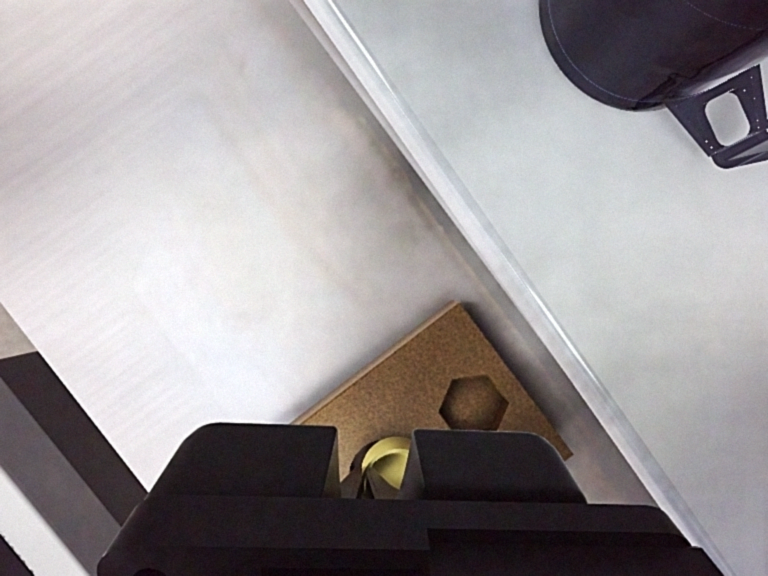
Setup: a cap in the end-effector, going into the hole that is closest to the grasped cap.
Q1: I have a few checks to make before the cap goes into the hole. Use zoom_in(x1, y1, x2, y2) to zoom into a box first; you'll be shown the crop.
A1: zoom_in(300, 406, 470, 576)
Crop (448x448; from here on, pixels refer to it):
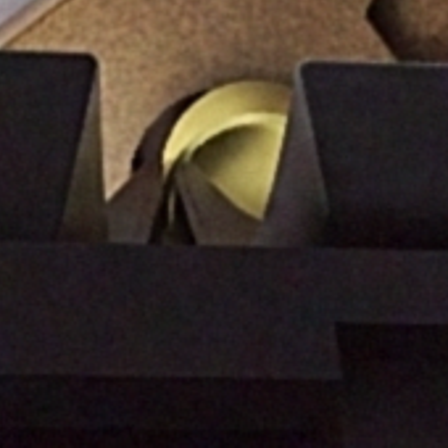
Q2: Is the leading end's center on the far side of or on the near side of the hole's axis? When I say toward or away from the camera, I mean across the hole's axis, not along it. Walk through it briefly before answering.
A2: Leading end at (253, 169), hole at (225, 182)
Gap along the axis ≈ 1.3 mm
Pushed straight in, it lands at (252, 165)
Its miss has a component of 14.4 px to the near side
Scale that way ≈ 5.72 px/mm
Offset = 14.4 / 5.72 = 2.5 mm
Answer: Near side
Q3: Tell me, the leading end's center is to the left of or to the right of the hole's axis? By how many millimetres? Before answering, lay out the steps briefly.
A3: Leading end at (253, 169), hole at (225, 182)
Gap along the axis ≈ 1.3 mm
Pushed straight in, it lands at (252, 165)
Its miss has a component of 28.9 px right
Scale that way ≈ 5.83 px/mm
Offset = 28.9 / 5.83 = 5.0 mm
Answer: Right, 5.0 mm
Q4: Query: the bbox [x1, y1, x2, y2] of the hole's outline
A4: [129, 88, 320, 276]
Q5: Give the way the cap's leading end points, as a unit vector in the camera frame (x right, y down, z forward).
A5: [-0.03, 0.01, 1.00]
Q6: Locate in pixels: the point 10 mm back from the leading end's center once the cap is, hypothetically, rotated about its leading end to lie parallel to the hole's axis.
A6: (257, 204)
